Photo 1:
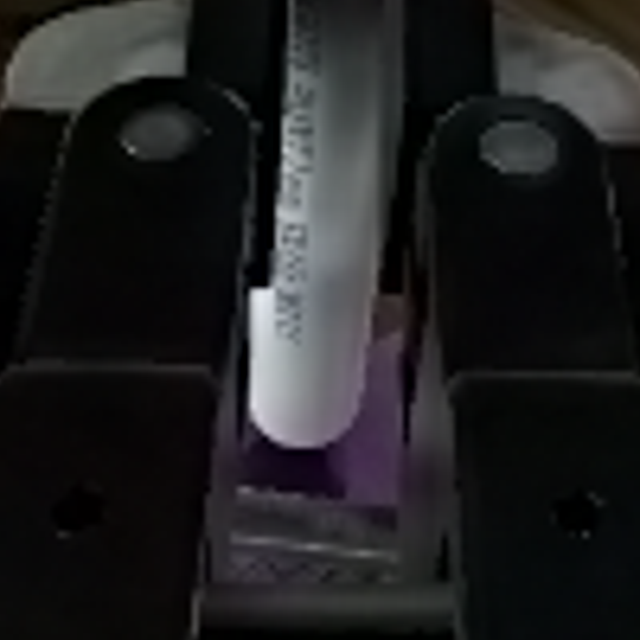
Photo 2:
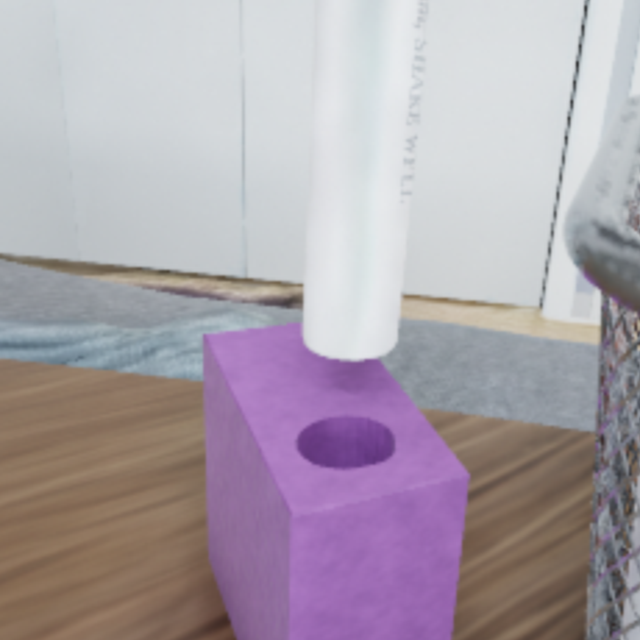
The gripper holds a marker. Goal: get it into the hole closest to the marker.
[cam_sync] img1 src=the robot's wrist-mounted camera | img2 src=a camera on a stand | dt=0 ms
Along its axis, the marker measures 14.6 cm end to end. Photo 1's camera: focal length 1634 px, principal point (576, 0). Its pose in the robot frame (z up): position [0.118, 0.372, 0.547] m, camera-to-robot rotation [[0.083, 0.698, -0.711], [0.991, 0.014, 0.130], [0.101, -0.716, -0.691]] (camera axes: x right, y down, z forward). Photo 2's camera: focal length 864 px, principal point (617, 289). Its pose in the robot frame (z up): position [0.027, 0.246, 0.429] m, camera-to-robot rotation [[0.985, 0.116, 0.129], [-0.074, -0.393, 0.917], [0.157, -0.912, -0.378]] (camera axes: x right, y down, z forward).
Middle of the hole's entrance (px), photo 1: (294, 475)
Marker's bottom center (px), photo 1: (304, 403)
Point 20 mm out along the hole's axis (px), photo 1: (291, 392)
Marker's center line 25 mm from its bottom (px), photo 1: (314, 286)
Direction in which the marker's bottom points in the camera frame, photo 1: [-0.16, 0.71, 0.69]
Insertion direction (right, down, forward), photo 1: [-0.10, 0.72, 0.69]
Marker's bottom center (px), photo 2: (350, 343)
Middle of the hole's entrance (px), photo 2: (347, 441)
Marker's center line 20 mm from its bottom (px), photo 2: (358, 217)
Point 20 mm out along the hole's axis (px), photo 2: (353, 328)
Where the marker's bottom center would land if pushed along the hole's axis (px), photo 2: (346, 435)
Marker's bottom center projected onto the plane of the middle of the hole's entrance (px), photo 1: (306, 471)
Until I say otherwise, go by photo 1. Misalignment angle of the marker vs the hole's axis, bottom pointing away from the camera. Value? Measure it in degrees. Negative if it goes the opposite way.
1
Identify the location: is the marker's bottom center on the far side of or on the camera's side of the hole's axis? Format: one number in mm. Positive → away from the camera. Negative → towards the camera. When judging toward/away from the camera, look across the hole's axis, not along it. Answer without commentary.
0
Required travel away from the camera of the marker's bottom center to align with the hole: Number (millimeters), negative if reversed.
0
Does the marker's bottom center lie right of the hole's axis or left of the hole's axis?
Right
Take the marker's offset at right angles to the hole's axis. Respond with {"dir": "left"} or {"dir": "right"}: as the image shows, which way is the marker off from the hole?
{"dir": "right"}
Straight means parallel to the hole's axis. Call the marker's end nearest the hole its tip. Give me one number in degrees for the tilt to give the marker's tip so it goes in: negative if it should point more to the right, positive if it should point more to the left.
-3°
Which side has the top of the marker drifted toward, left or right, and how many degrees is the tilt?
Right, 3°
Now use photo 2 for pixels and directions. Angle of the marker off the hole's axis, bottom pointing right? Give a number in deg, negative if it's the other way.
-1
